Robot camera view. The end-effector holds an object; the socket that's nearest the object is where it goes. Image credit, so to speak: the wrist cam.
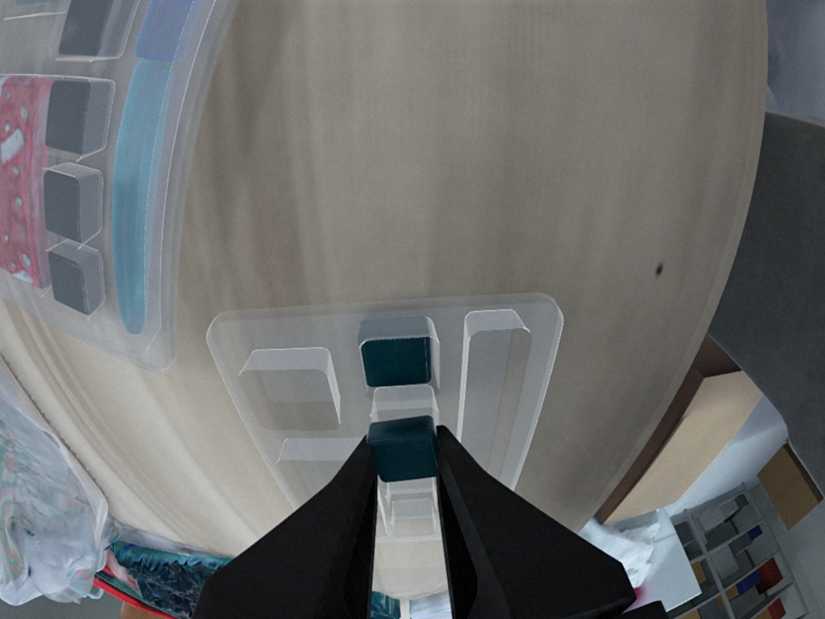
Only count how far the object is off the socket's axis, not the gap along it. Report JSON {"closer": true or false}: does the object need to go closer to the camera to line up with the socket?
{"closer": false}
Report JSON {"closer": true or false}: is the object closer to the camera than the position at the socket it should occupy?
{"closer": true}
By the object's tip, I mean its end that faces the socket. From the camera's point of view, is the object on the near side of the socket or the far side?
The near side.
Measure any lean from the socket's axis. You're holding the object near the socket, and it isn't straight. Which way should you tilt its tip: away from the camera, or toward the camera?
toward
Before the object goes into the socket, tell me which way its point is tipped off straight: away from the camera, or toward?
Away
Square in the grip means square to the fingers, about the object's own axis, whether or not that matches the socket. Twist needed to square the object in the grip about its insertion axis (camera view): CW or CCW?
CW
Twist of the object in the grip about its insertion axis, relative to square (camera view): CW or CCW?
CCW
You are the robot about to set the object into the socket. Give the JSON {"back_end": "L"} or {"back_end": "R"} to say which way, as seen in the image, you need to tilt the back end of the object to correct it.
{"back_end": "R"}
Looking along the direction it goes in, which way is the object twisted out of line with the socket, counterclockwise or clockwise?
It's twisted 9° counterclockwise out of line.
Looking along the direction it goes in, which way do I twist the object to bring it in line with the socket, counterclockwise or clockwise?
Twist it 9° clockwise.
